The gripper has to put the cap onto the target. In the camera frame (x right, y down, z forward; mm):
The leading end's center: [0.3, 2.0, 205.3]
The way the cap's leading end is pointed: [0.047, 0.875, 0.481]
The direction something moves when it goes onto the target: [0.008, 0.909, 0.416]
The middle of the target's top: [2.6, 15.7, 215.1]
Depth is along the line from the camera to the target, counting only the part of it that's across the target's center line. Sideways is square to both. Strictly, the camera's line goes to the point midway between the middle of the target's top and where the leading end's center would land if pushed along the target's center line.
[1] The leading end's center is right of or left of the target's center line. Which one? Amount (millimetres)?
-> 2.2 mm left
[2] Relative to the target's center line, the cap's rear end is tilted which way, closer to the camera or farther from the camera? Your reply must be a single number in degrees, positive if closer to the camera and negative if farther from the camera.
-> +4
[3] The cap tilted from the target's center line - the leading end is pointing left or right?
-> Right
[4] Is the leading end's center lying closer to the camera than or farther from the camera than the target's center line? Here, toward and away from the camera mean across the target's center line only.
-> Closer
